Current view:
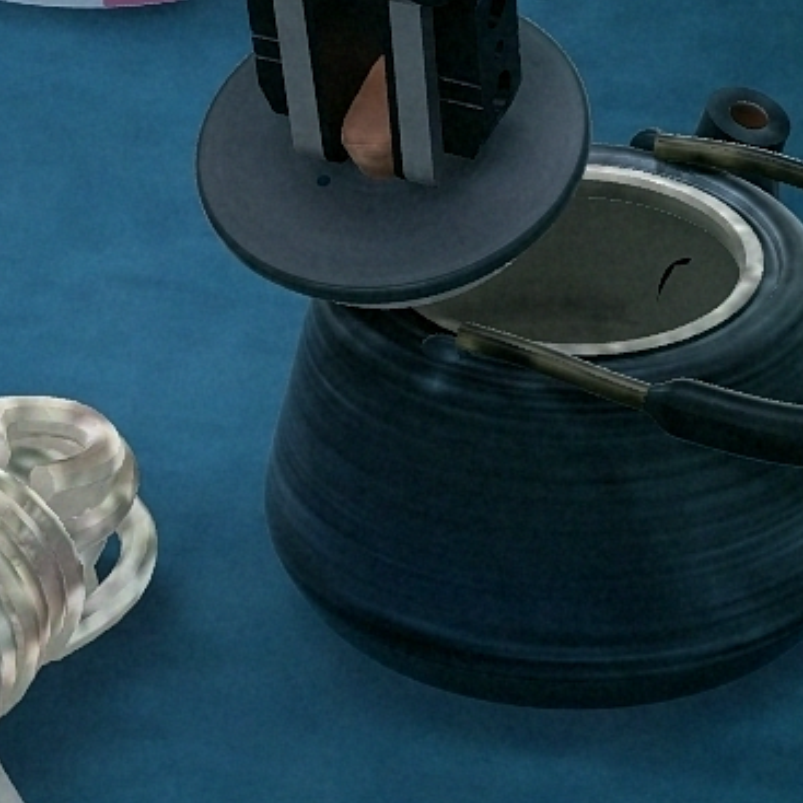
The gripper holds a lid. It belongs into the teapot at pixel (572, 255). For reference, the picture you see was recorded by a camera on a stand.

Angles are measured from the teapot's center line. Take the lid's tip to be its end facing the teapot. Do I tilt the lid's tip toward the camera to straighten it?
Yes.
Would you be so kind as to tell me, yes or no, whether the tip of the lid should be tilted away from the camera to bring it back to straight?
No
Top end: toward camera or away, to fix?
away
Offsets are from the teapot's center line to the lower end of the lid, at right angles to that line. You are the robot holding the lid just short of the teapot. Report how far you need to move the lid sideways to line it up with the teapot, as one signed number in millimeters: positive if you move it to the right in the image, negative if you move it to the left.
+27 mm
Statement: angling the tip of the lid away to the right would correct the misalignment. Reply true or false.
false
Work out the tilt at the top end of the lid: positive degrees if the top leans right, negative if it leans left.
-9°
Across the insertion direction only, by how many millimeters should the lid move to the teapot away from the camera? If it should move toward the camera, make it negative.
+4 mm
